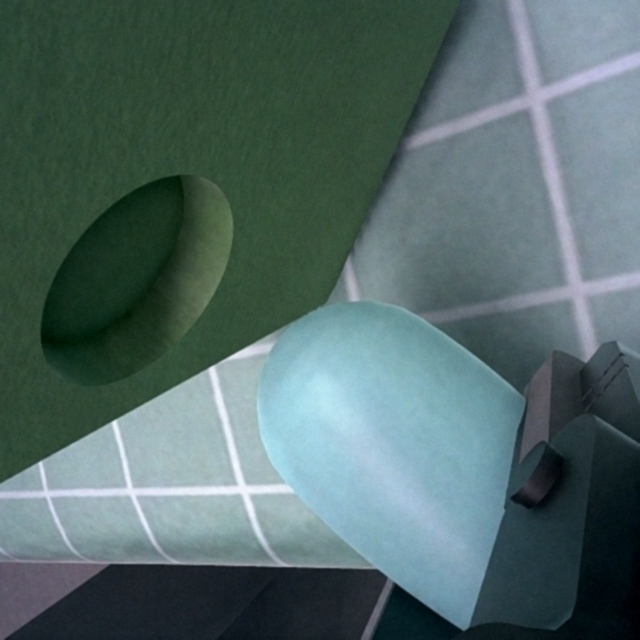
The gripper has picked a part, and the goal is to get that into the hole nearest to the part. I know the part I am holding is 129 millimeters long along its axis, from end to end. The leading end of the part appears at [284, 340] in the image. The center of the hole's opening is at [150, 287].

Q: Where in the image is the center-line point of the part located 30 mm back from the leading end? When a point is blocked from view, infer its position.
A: [434, 468]

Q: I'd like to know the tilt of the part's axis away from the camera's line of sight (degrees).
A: 69°

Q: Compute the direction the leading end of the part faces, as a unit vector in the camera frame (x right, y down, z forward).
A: [-0.73, -0.59, 0.33]

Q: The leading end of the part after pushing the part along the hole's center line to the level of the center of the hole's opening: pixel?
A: [226, 297]

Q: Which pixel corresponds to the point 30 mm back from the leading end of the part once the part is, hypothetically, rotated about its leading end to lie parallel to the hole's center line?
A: [442, 458]

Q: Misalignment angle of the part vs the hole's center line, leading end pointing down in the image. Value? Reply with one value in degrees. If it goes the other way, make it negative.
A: -4

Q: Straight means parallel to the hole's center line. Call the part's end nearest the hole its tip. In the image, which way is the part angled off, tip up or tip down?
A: Tip up

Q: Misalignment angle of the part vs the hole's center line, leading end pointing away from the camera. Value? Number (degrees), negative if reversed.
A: 1

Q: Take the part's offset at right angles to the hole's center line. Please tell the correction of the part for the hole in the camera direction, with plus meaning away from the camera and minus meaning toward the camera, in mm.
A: -19.0 mm
